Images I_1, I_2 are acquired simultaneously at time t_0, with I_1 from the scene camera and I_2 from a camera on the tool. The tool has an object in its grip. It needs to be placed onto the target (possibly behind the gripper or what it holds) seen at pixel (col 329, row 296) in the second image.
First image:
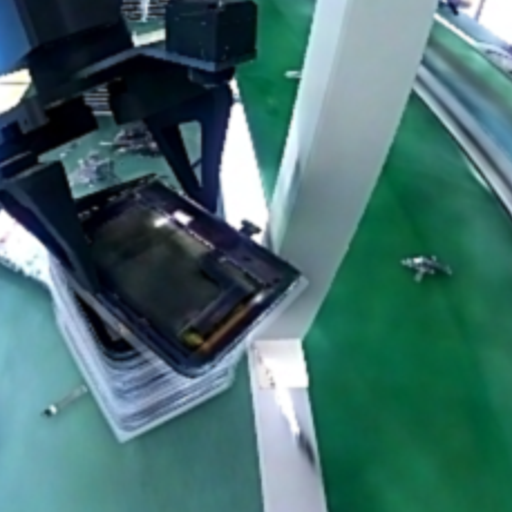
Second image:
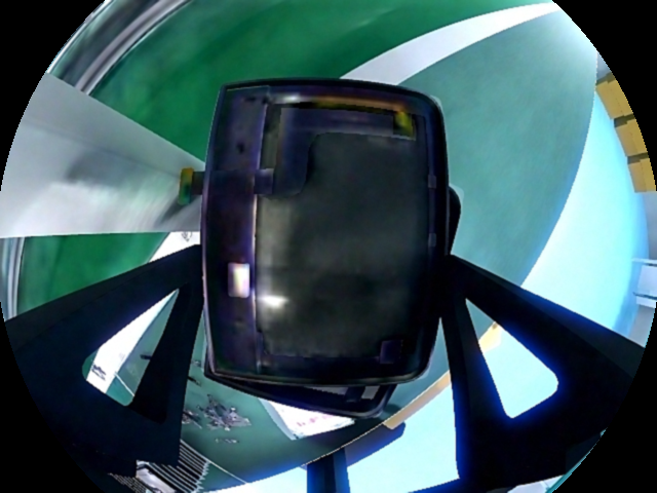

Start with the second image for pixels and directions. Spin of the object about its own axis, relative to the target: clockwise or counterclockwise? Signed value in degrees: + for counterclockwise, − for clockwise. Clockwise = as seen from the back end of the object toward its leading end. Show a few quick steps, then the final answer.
Across its leading end, its midline runs from (319,384) to (331,80)
Matched to the target, that would run from (279,378) to (372,88)
So it's rolled about 15° counterclockwise
Final answer: 15
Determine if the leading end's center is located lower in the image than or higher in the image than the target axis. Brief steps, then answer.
Leading end at (325,232), target at (329,296)
Gap along the axis ≈ 3.5 mm
Pushed straight on, it lands at (324,232)
Its miss has a component of 65.2 px up in the image
Scale that way ≈ 2.59 px/mm
Offset = 65.2 / 2.59 = 25.2 mm
Final answer: Higher
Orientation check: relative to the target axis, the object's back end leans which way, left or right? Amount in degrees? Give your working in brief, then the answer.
Leading end at (325,232)
10 mm back along its center line: (325,231)
If it were straight, that would be at (326,231)
The difference has a component of 0.4 px left
At about 3.12 px/mm, that's 0.4 / 3.12 = 0.1 mm
Its back end leans asin(0.1 / 10) = 1° that way, so its leading end points right
Final answer: Left, 1°
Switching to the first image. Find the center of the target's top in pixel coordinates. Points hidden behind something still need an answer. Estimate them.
(135,248)
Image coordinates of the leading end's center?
(169,266)
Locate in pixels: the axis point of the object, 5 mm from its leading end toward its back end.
(169,260)
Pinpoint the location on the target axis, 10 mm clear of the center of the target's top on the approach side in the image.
(135,237)
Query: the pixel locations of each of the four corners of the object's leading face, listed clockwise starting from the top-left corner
(32,247), (153,177), (310,281), (193,400)
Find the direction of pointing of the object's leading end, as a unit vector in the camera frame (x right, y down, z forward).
[-0.07, 0.72, 0.69]
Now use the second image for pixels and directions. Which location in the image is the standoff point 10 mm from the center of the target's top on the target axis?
(330,304)
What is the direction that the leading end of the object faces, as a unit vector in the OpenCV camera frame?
[-0.03, -0.06, 1.00]
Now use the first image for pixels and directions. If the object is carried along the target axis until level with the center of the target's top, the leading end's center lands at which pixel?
(168,269)
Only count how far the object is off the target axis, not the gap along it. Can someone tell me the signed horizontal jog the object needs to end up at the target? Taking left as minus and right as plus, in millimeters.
-19.5 mm
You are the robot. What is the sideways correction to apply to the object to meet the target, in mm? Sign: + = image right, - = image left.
-19.5 mm
